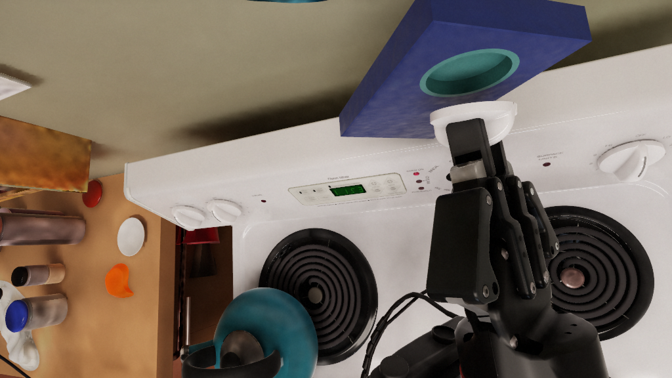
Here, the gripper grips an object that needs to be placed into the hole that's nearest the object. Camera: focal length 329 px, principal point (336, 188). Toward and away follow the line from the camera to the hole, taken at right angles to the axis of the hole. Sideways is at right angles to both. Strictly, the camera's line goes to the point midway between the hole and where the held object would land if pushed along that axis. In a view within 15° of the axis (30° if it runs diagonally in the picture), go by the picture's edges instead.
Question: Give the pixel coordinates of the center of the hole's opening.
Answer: (467, 76)
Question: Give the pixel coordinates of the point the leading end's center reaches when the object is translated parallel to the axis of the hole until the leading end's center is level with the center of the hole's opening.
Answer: (466, 76)
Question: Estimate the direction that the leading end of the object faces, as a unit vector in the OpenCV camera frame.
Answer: [-0.05, -1.00, -0.03]
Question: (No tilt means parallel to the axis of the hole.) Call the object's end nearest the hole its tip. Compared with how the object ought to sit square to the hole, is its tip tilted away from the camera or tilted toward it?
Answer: Toward it
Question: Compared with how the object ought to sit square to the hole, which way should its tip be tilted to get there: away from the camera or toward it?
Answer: Away from the camera
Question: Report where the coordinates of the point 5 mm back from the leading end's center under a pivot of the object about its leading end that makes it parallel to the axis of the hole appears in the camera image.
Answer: (472, 118)
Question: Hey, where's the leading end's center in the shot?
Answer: (471, 110)
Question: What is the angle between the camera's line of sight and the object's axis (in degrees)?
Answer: 80°
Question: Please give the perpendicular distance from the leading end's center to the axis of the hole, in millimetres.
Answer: 0.6 mm
